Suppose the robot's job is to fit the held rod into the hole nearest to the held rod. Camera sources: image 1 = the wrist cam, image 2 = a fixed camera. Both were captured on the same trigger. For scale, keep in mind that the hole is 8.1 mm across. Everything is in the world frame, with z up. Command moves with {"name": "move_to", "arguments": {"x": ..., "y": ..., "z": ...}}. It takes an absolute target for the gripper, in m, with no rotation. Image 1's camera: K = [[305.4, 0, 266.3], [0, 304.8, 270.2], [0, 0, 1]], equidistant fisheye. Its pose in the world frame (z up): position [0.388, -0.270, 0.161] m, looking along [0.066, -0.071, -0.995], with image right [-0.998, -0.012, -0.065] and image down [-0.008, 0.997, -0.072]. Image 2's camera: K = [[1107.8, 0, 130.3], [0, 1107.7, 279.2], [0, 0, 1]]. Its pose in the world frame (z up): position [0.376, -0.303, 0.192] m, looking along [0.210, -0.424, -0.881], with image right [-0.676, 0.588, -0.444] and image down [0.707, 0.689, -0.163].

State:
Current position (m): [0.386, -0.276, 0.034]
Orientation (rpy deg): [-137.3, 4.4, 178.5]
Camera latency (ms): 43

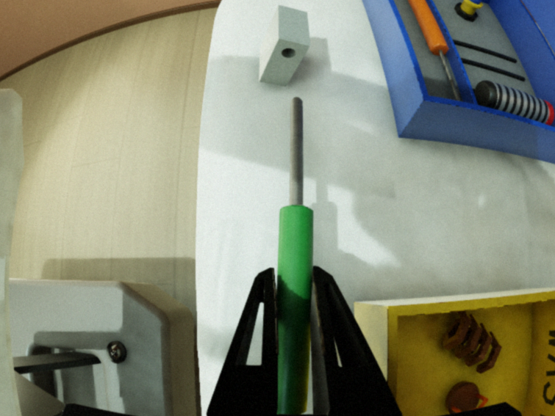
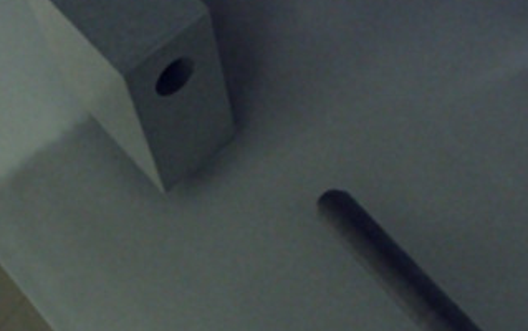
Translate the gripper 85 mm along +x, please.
{"name": "move_to", "arguments": {"x": 0.471, "y": -0.276, "z": 0.034}}
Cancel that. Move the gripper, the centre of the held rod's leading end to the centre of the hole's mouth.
{"name": "move_to", "arguments": {"x": 0.389, "y": -0.310, "z": 0.034}}
